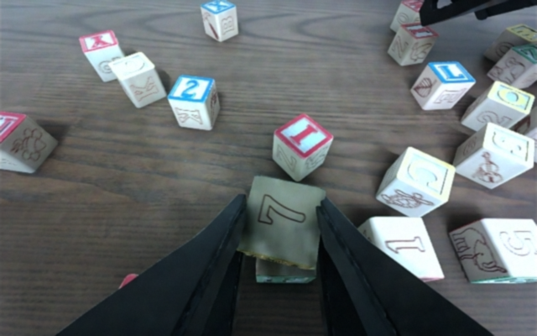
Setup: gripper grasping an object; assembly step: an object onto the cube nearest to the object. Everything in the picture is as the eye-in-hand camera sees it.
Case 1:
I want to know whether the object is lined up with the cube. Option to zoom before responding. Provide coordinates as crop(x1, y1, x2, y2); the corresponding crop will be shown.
crop(220, 180, 350, 310)
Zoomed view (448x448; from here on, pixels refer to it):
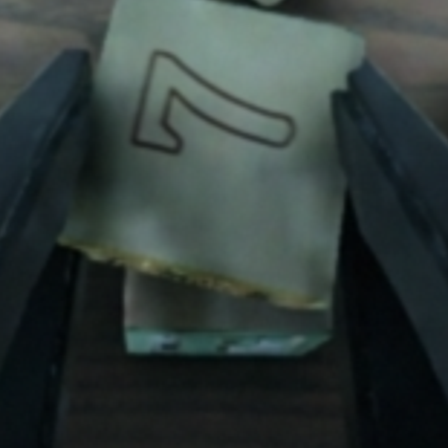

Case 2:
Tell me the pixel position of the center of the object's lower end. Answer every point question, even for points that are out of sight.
(207, 172)

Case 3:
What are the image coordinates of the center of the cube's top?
(228, 220)

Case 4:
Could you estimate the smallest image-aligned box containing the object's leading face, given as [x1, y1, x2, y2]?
[82, 54, 322, 308]

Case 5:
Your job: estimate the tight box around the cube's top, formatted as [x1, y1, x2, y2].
[127, 120, 336, 334]

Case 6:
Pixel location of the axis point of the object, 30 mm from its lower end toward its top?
(217, 129)

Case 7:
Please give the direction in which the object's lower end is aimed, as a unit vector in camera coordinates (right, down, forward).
[0.01, 0.41, 0.91]

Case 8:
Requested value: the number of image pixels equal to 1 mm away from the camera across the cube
6.9

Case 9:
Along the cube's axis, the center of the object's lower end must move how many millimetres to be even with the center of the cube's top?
Can't tell exactly from nearly end-on: probably 2 to 15 mm. A look from the side would settle it.

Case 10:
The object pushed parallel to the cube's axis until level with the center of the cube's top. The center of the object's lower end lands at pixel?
(205, 181)

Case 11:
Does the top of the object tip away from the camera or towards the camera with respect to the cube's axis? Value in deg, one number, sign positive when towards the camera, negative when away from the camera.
+8

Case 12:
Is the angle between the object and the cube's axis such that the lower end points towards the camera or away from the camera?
Away

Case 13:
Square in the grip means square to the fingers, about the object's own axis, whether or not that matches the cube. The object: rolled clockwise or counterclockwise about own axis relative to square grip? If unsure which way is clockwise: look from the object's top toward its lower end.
Clockwise

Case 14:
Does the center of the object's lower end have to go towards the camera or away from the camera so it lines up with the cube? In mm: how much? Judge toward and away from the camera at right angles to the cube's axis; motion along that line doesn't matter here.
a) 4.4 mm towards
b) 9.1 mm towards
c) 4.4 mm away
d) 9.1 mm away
a

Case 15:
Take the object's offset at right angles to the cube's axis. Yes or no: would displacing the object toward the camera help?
Yes

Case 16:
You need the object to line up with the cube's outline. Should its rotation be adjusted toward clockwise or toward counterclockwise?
It should be adjusted toward counterclockwise.

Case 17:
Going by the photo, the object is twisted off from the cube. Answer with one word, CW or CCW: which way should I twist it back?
CCW
